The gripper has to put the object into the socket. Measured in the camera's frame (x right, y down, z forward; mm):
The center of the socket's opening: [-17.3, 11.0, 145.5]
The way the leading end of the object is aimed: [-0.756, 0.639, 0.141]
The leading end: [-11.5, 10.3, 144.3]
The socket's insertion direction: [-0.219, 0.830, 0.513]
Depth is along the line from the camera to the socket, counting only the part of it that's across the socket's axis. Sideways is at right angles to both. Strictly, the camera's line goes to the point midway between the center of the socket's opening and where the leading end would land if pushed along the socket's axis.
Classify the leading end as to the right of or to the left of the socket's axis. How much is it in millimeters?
Right, 5.4 mm

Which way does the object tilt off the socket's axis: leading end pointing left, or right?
Left

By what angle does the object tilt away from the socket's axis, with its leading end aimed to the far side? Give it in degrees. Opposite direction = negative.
-17

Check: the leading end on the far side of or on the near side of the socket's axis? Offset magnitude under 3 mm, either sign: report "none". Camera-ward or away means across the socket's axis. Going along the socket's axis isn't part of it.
none
